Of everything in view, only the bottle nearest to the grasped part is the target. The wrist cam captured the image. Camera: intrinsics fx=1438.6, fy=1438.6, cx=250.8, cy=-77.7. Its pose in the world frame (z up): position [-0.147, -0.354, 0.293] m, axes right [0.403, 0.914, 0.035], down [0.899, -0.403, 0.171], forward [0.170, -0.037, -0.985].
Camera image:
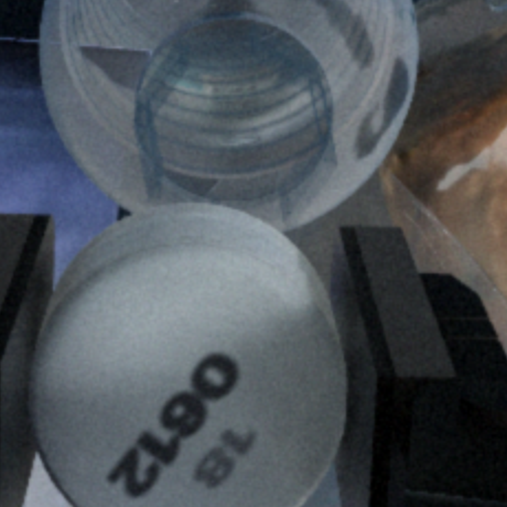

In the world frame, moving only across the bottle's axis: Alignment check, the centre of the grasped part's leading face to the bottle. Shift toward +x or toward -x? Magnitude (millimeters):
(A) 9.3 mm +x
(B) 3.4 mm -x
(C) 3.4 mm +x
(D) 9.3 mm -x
D
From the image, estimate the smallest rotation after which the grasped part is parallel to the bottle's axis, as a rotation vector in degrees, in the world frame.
[2, 5, 0]
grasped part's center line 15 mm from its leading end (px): x=188, y=399
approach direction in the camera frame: [-0.04, -0.17, 0.98]
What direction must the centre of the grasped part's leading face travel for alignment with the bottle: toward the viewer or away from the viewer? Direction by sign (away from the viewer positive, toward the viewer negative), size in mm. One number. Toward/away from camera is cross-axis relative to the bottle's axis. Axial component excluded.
-12.5
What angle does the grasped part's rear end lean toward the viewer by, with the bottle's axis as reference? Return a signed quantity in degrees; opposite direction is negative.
5
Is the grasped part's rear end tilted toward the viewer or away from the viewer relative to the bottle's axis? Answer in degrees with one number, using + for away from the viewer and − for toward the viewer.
-5
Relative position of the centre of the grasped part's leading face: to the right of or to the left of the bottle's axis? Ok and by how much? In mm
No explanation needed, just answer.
left, 5.8 mm
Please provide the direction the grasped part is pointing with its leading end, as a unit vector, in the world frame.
[0.08, -0.03, -1.00]
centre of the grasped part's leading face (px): x=189, y=340
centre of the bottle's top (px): x=236, y=146
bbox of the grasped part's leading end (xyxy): [44, 199, 333, 480]
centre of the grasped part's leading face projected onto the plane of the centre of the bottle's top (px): x=191, y=245
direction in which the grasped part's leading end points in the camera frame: [-0.03, -0.08, 1.00]
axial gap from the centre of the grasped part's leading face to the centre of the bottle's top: 25.7 mm
